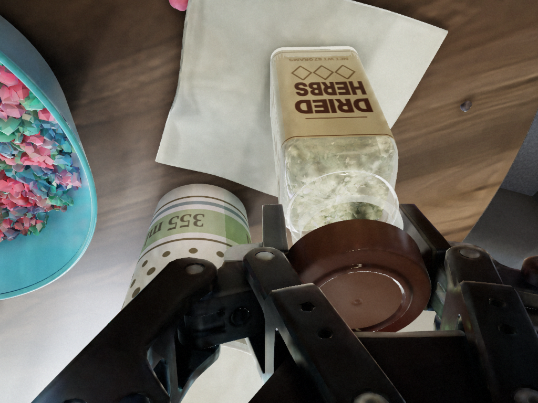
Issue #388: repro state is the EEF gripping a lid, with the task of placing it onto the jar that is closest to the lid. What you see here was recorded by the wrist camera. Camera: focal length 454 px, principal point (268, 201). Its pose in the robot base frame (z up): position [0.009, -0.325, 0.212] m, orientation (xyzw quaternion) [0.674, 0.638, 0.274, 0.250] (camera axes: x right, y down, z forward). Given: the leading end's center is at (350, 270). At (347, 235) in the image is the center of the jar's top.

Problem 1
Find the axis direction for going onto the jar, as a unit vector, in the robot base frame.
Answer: [0.00, 0.00, -1.00]

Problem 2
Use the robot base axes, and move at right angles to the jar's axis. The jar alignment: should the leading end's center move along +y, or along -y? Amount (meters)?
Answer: 0.001 m +y

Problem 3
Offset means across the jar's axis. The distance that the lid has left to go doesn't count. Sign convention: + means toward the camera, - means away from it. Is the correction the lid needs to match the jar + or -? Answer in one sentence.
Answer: The correction is +.

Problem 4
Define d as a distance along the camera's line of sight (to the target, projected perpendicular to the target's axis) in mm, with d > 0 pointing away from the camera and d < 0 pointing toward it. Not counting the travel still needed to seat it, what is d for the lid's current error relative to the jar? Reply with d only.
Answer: 1

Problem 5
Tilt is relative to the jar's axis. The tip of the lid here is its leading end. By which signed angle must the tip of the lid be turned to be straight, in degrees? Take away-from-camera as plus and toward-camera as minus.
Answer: -5°

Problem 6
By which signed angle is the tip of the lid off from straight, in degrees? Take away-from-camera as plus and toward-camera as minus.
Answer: +5°

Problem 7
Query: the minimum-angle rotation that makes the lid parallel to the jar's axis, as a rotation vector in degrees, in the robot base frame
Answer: [-2, 5, 0]

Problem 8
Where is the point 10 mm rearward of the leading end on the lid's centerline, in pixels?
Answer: (355, 295)

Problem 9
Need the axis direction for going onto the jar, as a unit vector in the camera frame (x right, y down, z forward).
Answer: [-0.05, -0.69, 0.72]

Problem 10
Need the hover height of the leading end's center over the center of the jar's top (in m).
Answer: 0.014

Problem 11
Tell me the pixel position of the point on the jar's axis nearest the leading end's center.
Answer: (355, 267)

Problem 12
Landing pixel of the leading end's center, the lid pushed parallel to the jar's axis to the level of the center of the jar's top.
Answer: (342, 238)
